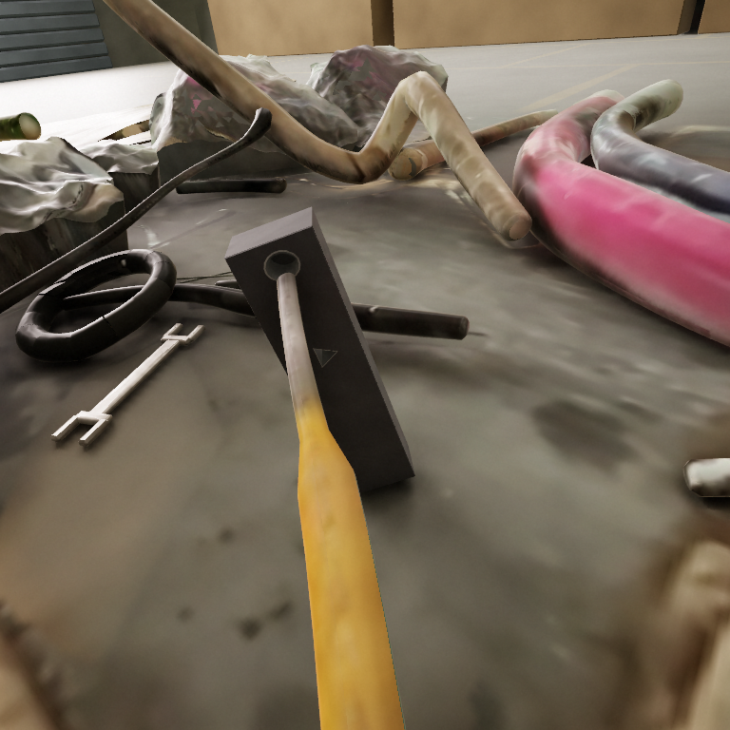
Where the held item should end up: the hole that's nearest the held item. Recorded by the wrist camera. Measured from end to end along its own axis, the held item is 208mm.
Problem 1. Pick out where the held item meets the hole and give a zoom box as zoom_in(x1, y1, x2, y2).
zoom_in(230, 240, 340, 350)
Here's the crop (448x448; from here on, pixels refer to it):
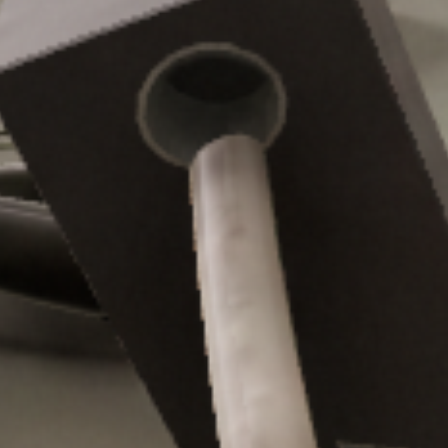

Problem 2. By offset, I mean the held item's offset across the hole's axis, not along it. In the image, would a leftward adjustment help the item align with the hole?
Yes

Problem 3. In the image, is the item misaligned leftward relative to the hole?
No
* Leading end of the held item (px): (226, 158)

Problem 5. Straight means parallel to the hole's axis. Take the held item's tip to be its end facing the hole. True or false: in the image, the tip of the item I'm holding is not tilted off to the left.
False

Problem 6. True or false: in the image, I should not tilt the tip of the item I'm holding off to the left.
True
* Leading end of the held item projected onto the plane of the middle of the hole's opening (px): (229, 134)

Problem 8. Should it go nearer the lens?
Yes

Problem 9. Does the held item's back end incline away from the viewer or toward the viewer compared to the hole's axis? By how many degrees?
Away, 8°

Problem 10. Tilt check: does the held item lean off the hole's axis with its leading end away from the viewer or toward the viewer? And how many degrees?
Toward, 8°
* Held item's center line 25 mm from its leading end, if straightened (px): (208, 351)
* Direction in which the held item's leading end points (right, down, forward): [-0.20, -0.67, 0.72]
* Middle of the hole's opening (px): (211, 108)
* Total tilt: 11°
